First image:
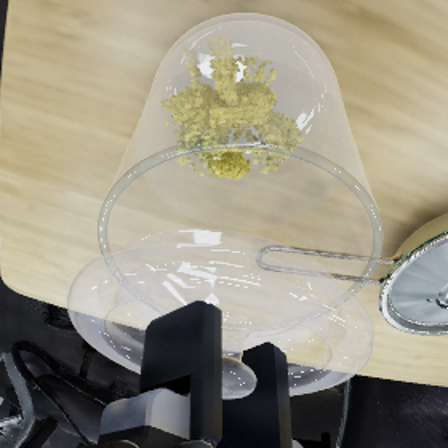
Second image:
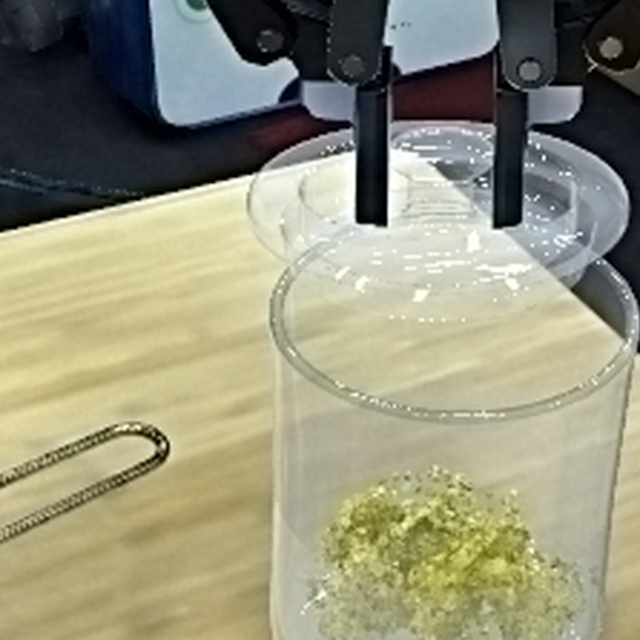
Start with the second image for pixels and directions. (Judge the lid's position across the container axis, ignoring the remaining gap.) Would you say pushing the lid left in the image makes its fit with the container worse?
Yes

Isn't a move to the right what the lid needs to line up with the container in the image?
Yes

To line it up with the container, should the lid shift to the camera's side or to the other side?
the camera's side

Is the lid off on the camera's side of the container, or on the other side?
the other side

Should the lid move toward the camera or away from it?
toward

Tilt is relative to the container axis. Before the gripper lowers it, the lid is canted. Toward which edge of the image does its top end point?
Left

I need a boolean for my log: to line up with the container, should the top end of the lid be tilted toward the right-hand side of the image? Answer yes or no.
yes

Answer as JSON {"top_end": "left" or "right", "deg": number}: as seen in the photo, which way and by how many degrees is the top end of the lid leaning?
{"top_end": "left", "deg": 1.7}

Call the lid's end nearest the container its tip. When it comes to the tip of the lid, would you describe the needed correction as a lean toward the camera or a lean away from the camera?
Away

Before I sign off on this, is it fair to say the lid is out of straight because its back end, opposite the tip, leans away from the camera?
Yes

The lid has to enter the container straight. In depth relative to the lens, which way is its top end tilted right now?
Away from the lens
